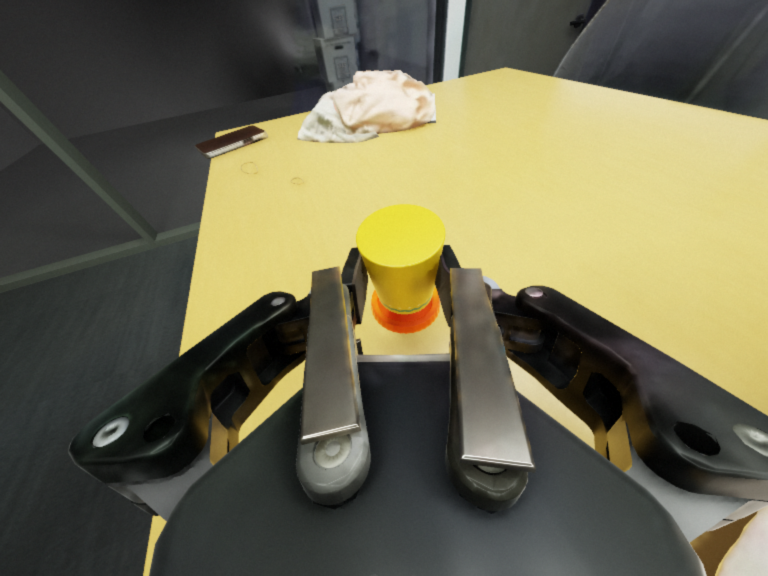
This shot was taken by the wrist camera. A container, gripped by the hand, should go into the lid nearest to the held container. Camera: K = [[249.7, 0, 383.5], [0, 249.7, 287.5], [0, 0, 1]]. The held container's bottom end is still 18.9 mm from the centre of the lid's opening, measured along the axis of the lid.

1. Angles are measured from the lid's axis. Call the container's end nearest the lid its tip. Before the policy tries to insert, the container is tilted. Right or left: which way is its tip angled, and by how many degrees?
Right, 2 degrees
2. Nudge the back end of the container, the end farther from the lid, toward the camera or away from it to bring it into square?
Away from it
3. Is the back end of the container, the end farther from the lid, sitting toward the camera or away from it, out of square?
Toward the camera
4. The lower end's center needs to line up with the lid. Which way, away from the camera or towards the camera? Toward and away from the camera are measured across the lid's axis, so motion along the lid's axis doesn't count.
away
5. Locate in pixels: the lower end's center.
(405, 290)
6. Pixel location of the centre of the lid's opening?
(404, 297)
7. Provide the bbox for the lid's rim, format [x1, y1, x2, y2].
[377, 277, 432, 321]
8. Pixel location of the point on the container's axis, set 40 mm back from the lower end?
(400, 245)
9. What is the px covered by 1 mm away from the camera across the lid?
1.1
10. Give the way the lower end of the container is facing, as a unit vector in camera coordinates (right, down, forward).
[0.12, 0.56, 0.82]
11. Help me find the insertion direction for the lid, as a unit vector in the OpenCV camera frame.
[0.09, 0.64, 0.76]
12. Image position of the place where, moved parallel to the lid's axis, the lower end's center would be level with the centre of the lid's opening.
(405, 307)
